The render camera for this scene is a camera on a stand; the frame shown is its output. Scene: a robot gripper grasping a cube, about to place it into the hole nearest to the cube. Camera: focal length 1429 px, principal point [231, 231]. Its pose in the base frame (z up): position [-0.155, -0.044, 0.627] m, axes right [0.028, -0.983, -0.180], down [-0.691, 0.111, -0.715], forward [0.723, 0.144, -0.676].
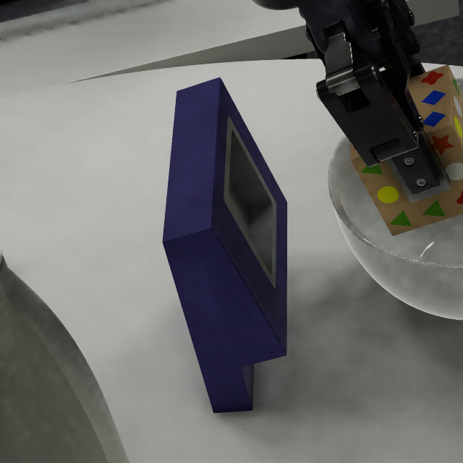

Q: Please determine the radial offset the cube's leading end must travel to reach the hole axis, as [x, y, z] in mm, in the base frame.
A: [0.6, 0.0, 0.0]
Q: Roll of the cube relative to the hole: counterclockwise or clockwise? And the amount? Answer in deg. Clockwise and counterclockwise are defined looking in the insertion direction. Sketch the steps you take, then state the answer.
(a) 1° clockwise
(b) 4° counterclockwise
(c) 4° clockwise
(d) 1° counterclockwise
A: Across its leading end, its midline runs from [349, 128] to [389, 205]
Matched to the hole, that would run from [349, 130] to [389, 202]
So it's rolled about 4° clockwise
Answer: c
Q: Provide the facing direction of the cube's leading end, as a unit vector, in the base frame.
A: [0.01, 0.96, -0.28]
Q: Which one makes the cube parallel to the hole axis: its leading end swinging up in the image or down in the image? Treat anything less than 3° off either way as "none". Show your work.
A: Leading end at [370, 167]
30 mm back along its center line: [424, 148]
If it were straight, that would be at [425, 151]
The difference has a component of 2.4 px up in the image
At about 1.97 px/mm, that's 2.4 / 1.97 = 1.2 mm
Its back end leans asin(1.2 / 30) = 2° that way, so its leading end points down in the image
Answer: none
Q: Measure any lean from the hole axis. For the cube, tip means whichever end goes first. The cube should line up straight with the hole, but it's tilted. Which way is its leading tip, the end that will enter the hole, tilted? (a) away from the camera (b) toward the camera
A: a
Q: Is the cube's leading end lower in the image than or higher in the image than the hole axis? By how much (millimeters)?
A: lower, 0.4 mm
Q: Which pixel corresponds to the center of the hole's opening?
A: [251, 201]
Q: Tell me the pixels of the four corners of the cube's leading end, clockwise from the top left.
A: [349, 98], [388, 173], [390, 237], [349, 160]
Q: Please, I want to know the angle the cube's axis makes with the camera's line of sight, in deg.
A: 77°
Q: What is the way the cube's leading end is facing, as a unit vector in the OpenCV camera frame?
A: [-0.89, 0.30, 0.33]
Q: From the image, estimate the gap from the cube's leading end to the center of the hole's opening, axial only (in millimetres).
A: 66.2 mm
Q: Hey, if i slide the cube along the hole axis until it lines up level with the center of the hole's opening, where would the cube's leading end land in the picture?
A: [251, 202]
